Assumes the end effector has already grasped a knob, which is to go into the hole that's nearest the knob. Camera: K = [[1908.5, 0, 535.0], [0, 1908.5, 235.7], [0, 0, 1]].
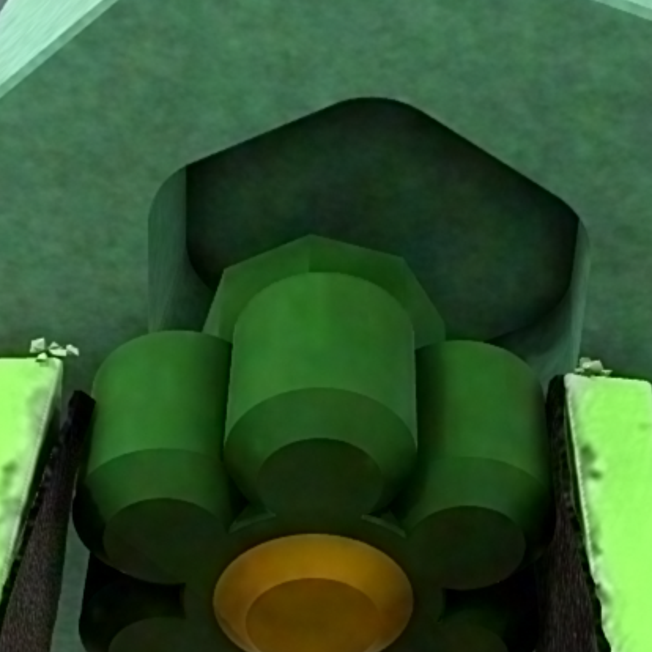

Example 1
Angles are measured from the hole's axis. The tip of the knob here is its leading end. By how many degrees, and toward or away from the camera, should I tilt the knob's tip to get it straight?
6 degrees, away from the camera.
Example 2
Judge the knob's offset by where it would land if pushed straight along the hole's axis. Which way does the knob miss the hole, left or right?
left
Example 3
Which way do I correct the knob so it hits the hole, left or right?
right
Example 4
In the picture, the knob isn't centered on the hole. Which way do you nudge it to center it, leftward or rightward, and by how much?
Rightward, 3.6 mm
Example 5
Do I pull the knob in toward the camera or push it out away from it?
Pull it in toward the camera, 0.9 mm.
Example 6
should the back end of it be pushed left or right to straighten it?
left
